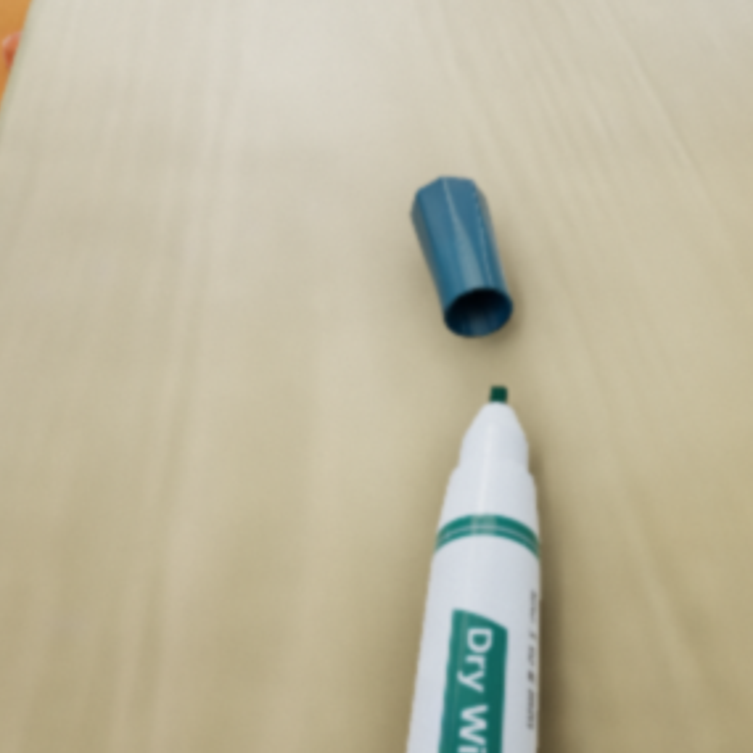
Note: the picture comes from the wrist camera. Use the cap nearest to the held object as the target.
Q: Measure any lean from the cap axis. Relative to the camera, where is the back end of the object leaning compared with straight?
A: Toward the camera

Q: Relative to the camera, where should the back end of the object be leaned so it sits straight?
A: Away from the camera

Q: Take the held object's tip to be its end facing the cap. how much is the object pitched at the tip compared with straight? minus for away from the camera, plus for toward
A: -7.1°

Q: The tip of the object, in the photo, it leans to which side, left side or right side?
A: right

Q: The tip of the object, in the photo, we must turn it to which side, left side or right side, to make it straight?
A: left

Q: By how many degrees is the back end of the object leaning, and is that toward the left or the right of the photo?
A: 14.2°, toward the left.

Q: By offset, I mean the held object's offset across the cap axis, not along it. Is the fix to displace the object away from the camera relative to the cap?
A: No

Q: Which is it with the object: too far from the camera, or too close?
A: Too far from the camera, 3.7 mm.

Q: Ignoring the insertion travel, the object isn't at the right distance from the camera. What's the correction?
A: Bring it closer to the camera.
